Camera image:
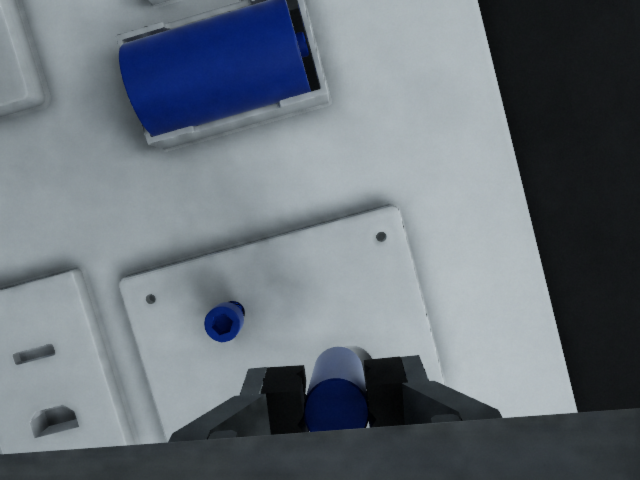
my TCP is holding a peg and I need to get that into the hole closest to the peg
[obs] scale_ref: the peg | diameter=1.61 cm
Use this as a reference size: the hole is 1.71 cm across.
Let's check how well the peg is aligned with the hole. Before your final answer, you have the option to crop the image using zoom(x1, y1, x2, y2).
zoom(190, 250, 420, 480)
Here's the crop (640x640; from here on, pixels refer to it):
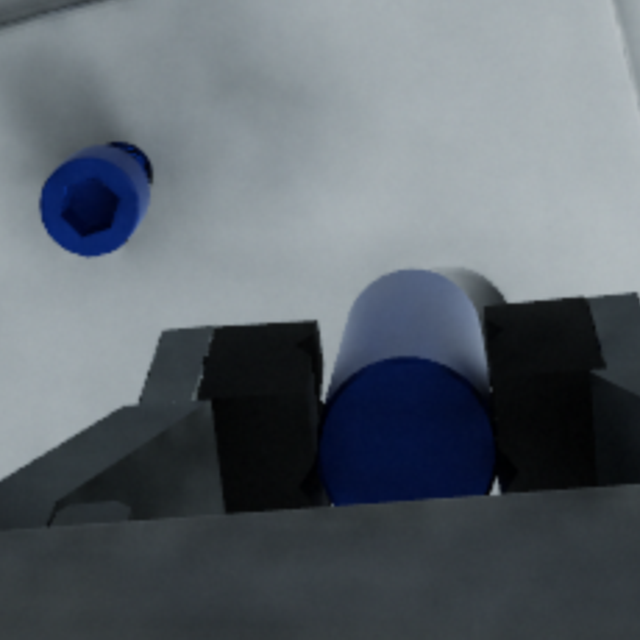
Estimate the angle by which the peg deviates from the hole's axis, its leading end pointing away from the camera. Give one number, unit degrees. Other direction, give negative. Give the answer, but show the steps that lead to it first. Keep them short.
Leading end at [413, 336]
30 mm back along its center line: [410, 398]
If it were straight, that would be at [412, 434]
The difference has a component of 35.8 px toward the camera
At about 9.79 px/mm, that's 35.8 / 9.79 = 3.7 mm
Its rear end leans asin(3.7 / 30) = 7° that way, so its leading end points away from the camera
So: +7
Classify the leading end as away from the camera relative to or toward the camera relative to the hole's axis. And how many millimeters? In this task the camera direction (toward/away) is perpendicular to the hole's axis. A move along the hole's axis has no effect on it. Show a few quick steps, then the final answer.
Leading end at [413, 336], hole at [448, 328]
Gap along the axis ≈ 27.3 mm
Pushed straight in, it lands at [413, 271]
Its miss has a component of 58.3 px toward the camera
Scale that way ≈ 7.17 px/mm
Offset = 58.3 / 7.17 = 8.1 mm
So: Toward, 8.1 mm
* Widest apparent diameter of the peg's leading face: 137 px
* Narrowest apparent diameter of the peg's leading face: 135 px
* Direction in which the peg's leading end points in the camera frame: [0.04, 0.03, 1.00]
